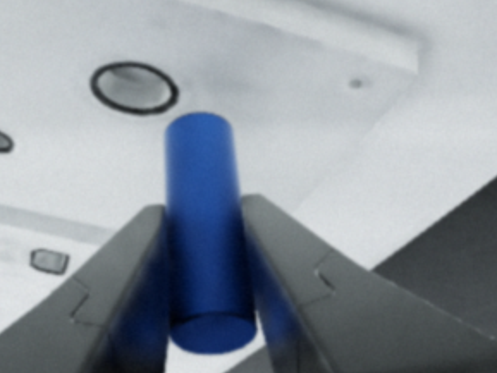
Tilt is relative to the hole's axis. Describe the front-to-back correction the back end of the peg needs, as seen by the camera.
Leaning away from the camera
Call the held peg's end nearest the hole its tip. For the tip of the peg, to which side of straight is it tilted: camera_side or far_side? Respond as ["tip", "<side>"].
["tip", "far_side"]
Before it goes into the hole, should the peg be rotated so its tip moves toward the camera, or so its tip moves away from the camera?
It should be rotated so its tip moves toward the camera.
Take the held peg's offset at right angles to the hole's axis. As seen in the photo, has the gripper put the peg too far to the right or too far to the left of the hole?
It has put it too far to the right.
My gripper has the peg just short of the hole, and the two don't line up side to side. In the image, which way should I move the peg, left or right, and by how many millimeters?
Left, 15.9 mm
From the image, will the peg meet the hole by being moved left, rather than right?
Yes
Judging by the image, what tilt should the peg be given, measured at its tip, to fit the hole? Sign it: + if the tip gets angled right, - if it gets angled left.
8°
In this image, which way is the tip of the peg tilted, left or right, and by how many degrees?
Left, 8 degrees
